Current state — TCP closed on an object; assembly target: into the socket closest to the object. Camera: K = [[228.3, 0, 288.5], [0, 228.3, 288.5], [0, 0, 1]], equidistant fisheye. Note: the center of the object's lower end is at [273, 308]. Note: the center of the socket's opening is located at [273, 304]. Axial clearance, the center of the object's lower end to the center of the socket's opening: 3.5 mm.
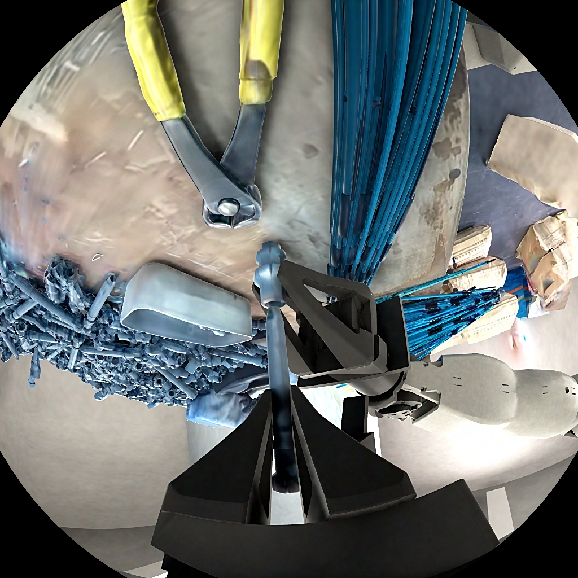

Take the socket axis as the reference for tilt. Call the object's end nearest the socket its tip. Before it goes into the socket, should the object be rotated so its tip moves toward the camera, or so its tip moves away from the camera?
It should be rotated so its tip moves toward the camera.
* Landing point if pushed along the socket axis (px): [273, 303]
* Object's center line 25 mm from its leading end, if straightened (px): [277, 351]
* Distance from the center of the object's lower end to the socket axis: 2.1 mm
